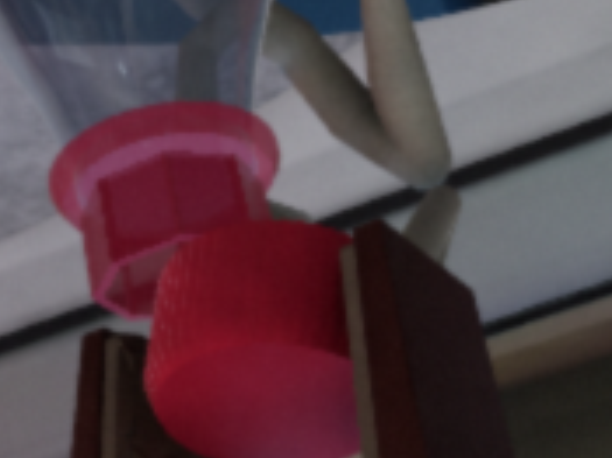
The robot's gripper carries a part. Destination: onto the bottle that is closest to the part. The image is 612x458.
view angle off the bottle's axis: 65°
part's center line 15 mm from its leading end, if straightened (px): (308, 413)
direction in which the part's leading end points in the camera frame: [0.00, -0.71, 0.70]
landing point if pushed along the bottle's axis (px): (266, 246)
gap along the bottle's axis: 7.6 mm
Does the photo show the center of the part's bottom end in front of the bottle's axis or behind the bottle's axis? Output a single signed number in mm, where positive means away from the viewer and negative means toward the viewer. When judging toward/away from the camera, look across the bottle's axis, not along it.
-4.3
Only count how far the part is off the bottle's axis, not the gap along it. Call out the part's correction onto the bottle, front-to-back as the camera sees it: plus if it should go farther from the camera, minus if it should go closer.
+4.3 mm
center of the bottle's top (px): (188, 279)
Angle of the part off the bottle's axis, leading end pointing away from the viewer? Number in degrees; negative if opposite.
14
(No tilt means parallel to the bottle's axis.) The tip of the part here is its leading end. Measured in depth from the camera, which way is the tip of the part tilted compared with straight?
Away from the camera
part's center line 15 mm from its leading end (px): (274, 404)
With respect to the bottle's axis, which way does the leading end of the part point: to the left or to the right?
right
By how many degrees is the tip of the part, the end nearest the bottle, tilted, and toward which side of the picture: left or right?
14° to the right
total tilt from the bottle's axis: 20°
